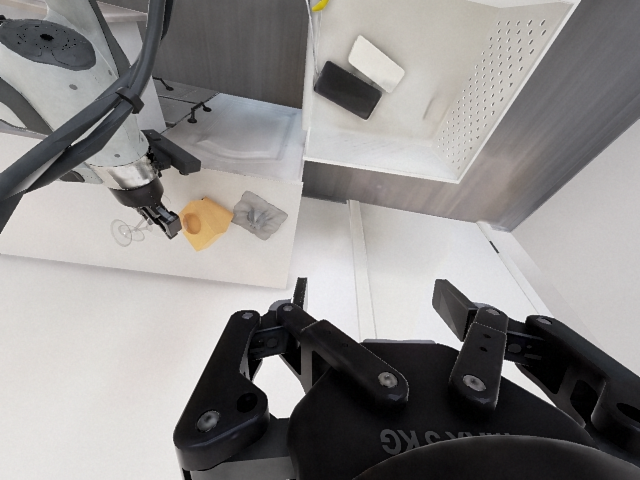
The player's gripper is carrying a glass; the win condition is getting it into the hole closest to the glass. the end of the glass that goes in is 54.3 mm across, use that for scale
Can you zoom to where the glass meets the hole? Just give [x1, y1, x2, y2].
[110, 160, 250, 300]
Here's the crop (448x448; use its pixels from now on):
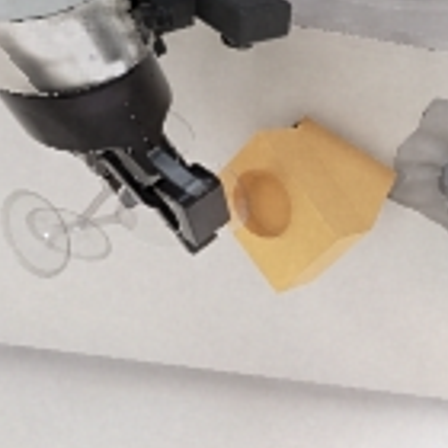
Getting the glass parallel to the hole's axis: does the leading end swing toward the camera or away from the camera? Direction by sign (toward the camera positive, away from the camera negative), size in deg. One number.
-1
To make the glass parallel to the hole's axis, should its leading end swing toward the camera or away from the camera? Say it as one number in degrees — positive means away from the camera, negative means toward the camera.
1
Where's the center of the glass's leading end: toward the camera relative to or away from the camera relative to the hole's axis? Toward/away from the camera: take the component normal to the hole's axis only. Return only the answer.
Away
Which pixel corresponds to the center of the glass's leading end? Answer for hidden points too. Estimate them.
[222, 197]
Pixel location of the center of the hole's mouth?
[262, 203]
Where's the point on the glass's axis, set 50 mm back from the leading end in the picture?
[160, 209]
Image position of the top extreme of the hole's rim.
[252, 168]
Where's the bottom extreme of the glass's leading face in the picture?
[232, 230]
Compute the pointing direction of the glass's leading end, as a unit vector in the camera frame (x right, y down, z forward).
[0.29, -0.24, 0.93]
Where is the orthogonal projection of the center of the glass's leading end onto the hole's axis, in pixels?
[243, 207]
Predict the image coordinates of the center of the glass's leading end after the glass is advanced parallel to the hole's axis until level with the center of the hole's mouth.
[241, 193]
